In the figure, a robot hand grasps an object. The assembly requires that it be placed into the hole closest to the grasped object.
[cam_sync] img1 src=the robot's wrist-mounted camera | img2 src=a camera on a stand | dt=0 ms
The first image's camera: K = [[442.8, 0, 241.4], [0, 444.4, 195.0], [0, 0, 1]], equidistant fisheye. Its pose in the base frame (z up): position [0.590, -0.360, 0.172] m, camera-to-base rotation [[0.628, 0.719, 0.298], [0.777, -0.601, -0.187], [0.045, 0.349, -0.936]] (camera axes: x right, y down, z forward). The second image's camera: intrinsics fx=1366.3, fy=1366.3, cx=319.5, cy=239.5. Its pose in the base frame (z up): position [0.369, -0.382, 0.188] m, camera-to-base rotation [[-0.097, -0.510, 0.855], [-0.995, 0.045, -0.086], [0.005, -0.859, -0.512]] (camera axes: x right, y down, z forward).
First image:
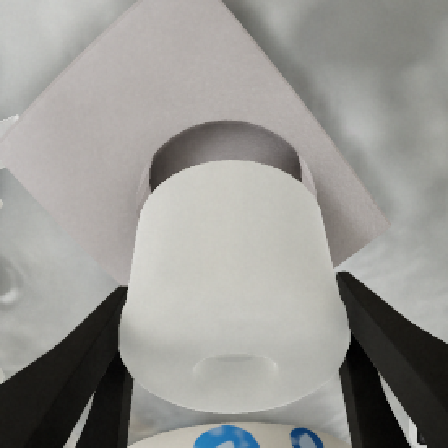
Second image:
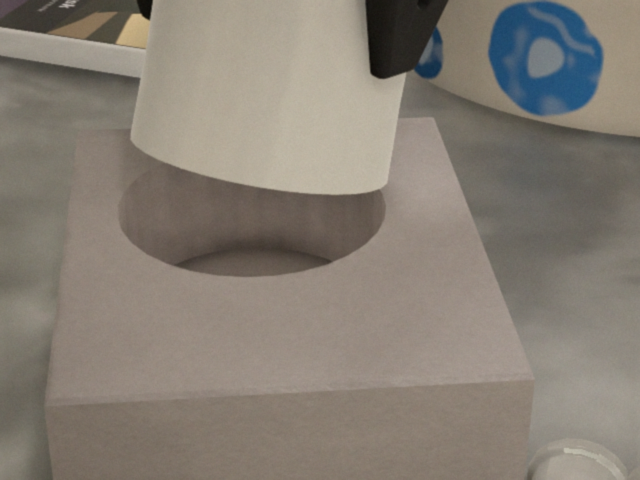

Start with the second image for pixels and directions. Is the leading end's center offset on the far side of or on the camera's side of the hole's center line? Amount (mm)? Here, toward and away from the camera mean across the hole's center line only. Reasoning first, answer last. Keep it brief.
The second image: leading end at (259, 156), hole at (252, 205)
The first image: leading end at (230, 237), hole at (226, 210)
Let g be the gap along the axis, d the offset away from the second image's camera, and s the offset to the right in the second image
s ≈ 2.0 mm
In the second image it looks 10.7 mm out along the axis: 0.87 g + 0.49 d = 10.7
In the first image it looks 1.0 mm across the axis (right is positive): 0.58 d - 0.82 s = 1.0
Solving: g = 9.7 mm, d = 4.6 mm
So: 4.6 mm to the far side
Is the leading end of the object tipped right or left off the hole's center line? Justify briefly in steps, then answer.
Leading end at (259, 156)
30 mm back along its center line: (283, 22)
If it were straight, that would be at (257, 29)
The difference has a component of 26.4 px right
At about 4.7 px/mm, that's 26.4 / 4.7 = 5.6 mm
Its tail end leans asin(5.6 / 30) = 11° that way, so its leading end points left
So: Left
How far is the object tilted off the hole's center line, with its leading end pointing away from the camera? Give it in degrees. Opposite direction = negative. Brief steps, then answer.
If it were straight, the object would be seen about 63° from end-on
It's seen about 78° from end-on
Its tail end leans 78 - 63 = 15° away from the camera, so its leading end points towards the camera
So: -15
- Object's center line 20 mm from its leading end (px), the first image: (232, 287)
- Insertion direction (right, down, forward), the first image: [-0.04, -0.35, 0.94]
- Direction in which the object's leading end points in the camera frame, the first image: [-0.04, -0.63, 0.78]
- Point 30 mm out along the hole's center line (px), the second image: (249, 81)
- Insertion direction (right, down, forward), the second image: [-0.01, 0.86, 0.51]
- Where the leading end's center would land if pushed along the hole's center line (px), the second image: (260, 195)
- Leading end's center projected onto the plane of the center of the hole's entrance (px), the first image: (230, 224)
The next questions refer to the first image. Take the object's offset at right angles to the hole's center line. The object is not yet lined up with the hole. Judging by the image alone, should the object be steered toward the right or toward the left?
Toward the left
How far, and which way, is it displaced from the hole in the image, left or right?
1.0 mm right
